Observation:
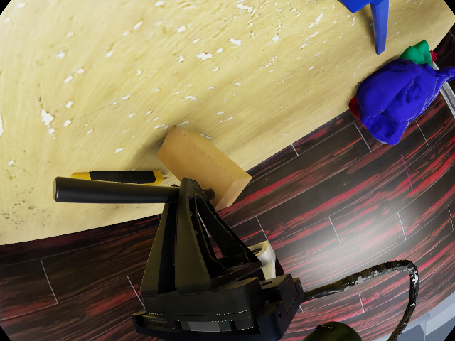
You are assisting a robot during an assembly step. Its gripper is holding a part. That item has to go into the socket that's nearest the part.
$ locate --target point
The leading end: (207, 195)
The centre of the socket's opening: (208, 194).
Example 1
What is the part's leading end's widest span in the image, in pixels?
13 px
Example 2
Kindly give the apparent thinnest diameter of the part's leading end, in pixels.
11 px
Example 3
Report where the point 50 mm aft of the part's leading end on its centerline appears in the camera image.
(164, 194)
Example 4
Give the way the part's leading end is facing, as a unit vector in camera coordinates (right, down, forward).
[0.46, 0.11, 0.88]
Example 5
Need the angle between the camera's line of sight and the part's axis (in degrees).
33°
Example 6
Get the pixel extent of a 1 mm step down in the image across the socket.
1.1
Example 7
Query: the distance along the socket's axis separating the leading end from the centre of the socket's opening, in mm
3.6 mm
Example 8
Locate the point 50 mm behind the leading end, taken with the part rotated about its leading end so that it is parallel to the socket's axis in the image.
(165, 204)
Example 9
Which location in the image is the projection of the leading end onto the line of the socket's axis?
(206, 195)
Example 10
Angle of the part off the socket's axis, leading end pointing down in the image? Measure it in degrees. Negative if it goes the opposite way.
7
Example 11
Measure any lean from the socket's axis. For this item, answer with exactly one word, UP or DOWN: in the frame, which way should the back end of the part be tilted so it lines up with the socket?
DOWN
